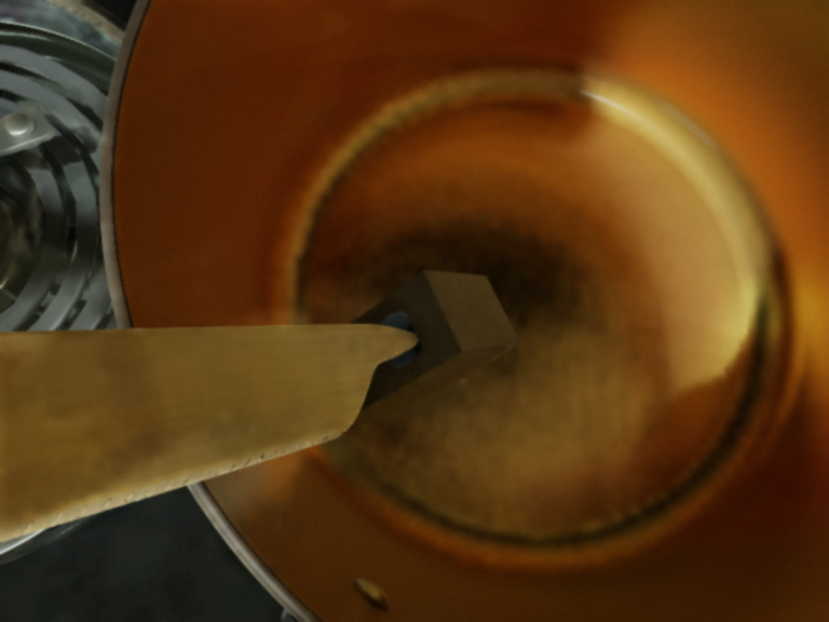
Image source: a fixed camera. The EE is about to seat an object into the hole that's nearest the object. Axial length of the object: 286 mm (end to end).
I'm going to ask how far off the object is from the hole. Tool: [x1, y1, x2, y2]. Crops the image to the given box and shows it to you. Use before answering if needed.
[290, 260, 500, 470]
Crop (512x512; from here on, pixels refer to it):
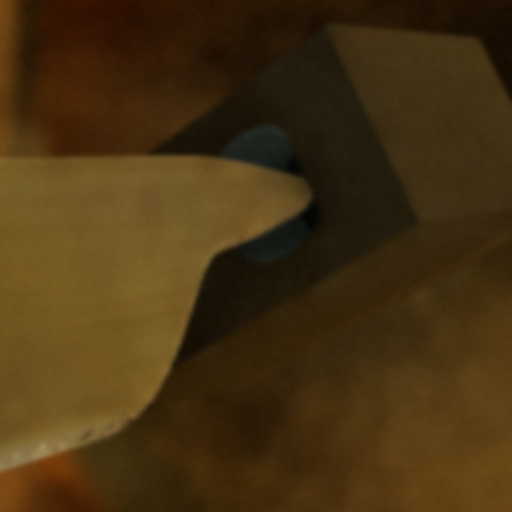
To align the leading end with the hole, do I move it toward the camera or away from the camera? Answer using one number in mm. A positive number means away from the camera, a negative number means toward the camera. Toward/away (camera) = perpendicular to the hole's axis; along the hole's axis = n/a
5.0
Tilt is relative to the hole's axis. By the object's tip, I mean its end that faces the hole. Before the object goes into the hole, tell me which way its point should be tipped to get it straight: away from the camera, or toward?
Toward
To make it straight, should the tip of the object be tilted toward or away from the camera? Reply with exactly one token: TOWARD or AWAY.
TOWARD
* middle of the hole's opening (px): (262, 194)
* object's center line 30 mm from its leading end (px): (124, 216)
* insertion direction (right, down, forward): [0.56, -0.01, 0.83]
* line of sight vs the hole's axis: 36°
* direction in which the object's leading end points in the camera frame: [0.48, 0.00, 0.88]
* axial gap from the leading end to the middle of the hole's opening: 1.4 mm
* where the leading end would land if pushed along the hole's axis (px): (300, 197)
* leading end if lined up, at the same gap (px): (254, 194)
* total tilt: 6°
